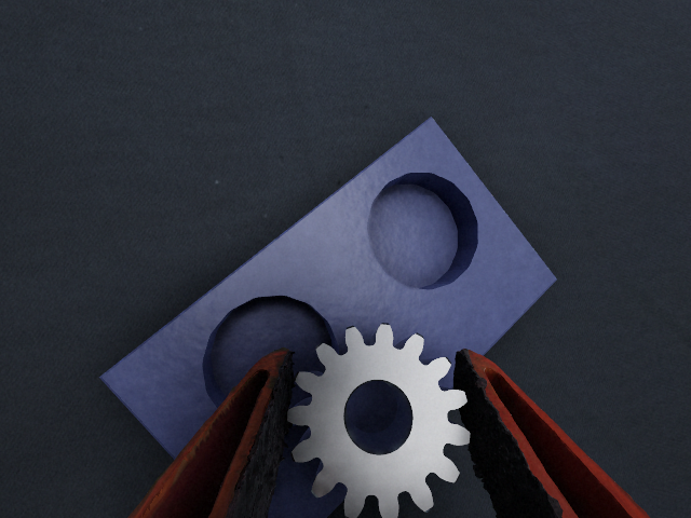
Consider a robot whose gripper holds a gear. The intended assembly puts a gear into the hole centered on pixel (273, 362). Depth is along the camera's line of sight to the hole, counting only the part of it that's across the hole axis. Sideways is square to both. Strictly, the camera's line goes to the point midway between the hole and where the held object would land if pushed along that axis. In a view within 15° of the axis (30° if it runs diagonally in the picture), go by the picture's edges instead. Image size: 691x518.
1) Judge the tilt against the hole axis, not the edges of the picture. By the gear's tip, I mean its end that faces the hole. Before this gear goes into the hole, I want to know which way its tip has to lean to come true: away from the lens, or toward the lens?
Toward the lens
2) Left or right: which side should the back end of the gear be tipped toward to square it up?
Right
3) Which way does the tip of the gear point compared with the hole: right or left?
Right
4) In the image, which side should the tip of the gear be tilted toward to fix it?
Left
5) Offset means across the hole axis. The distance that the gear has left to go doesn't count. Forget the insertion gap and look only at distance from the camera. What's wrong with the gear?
Too far from the camera.
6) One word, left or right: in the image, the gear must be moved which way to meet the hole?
left
